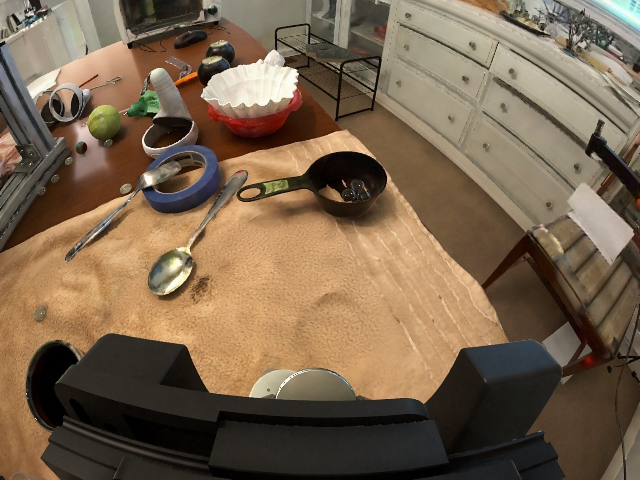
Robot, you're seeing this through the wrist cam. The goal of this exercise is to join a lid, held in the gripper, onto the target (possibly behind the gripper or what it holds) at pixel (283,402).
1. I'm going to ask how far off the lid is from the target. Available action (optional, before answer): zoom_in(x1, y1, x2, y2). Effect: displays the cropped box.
zoom_in(150, 230, 400, 480)
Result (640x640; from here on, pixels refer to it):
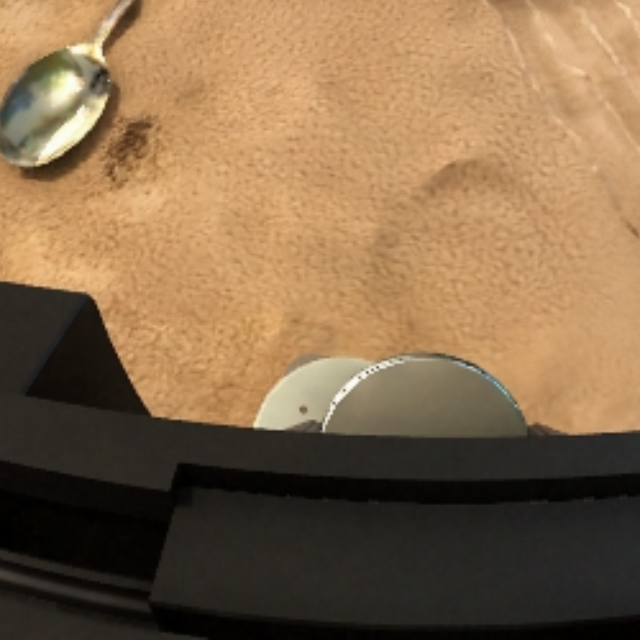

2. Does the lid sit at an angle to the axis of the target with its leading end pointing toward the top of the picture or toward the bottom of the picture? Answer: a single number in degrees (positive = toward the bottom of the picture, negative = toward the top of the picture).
-10

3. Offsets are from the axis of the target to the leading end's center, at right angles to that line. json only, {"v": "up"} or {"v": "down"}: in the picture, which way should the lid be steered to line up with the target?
{"v": "up"}

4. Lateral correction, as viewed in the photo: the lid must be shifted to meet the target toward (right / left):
Left

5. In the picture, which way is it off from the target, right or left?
right

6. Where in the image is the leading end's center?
(423,454)

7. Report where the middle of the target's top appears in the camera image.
(342,442)

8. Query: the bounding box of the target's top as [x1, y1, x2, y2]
[251, 356, 433, 530]

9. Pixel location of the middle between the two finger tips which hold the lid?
(418,440)

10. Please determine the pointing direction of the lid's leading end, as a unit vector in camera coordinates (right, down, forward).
[-0.02, 0.42, 0.91]

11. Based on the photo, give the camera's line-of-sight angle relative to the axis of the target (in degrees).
6°

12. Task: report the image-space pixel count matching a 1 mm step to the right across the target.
4.7

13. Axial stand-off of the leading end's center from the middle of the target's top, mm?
Hard to tell when looking along the axis: about 0 to 15 mm. A look from the side would settle it.

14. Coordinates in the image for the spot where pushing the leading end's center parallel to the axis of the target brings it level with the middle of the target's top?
(423,455)
